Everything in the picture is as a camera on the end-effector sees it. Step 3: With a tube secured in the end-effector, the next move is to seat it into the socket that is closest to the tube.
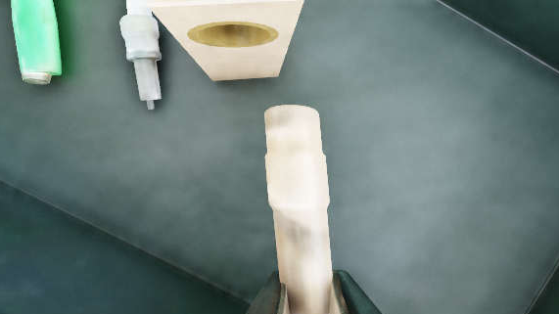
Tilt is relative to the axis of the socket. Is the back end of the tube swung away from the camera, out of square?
No
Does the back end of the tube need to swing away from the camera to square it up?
Yes
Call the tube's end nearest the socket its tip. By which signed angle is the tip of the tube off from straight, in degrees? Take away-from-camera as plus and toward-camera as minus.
+9°
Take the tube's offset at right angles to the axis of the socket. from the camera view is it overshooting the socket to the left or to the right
to the right
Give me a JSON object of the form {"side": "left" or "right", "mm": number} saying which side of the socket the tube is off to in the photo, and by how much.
{"side": "right", "mm": 13.1}
